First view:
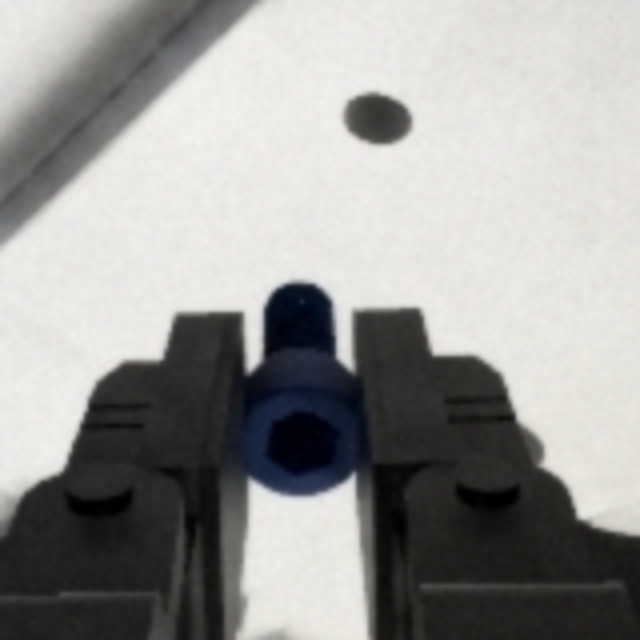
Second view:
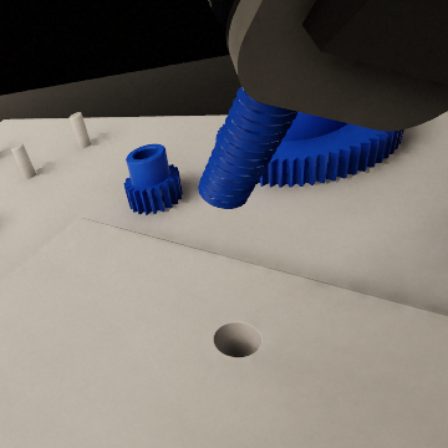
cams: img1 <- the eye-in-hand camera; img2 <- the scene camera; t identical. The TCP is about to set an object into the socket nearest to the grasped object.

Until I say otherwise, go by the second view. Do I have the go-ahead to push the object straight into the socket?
No. Swing the object's tail end 25° to the left and 9° further from the camera, pivoting on its leading end. Move the object 4 mm nearer to the camera. Then slide it straight in.
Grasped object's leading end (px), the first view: (298,311)
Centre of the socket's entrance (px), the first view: (376,119)
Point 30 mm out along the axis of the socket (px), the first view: (339,298)
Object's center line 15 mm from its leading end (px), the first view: (299,376)
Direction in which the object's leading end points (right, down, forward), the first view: [-0.02, -0.32, 0.95]
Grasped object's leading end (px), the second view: (222,192)
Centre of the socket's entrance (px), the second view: (236,338)
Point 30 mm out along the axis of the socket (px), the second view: (226,221)
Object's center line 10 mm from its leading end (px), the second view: (250,136)
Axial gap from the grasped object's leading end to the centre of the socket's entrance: 33 mm
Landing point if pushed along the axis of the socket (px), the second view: (234,323)
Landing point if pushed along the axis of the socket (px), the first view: (343,115)
